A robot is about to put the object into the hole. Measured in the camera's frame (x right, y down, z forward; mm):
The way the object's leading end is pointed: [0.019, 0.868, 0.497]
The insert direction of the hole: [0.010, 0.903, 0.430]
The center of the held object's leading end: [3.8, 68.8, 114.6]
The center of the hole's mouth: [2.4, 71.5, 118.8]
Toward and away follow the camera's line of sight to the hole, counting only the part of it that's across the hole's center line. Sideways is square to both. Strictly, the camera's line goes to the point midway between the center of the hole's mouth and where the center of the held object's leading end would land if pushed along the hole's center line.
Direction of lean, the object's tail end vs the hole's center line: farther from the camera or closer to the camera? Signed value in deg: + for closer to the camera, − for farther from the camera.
4.3

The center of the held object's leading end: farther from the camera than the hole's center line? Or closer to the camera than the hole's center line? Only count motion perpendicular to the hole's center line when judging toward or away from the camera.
closer

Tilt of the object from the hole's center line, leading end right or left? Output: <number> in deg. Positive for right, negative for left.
0.4

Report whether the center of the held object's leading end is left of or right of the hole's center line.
right
